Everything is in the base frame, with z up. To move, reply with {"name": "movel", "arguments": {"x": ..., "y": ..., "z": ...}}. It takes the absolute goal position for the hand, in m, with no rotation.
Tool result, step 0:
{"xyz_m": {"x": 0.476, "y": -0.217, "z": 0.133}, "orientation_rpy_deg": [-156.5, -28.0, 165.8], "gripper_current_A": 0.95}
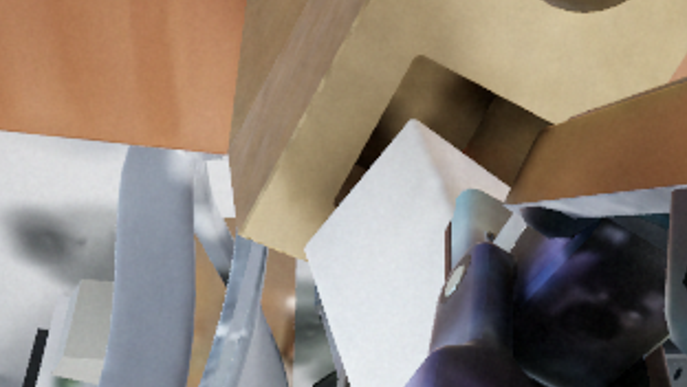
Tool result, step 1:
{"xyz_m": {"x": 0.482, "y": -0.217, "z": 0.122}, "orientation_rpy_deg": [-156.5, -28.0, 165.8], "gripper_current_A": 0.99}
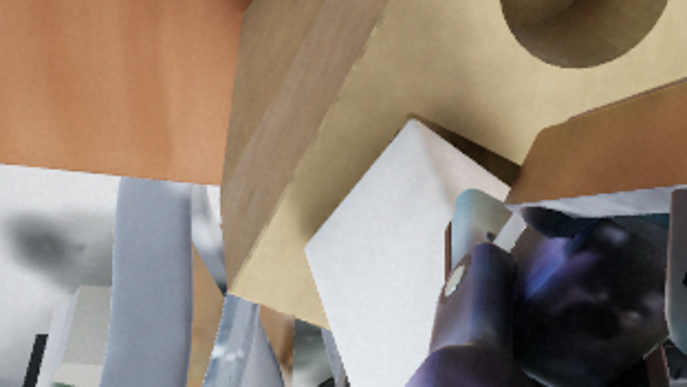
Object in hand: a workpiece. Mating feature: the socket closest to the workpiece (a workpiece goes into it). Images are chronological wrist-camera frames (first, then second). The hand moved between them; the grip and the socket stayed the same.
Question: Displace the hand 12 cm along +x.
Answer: {"name": "movel", "arguments": {"x": 0.602, "y": -0.217, "z": 0.122}}
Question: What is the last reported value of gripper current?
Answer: 0.99 A
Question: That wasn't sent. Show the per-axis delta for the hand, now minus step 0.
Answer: {"x": 0.006, "y": 0.000, "z": -0.011}
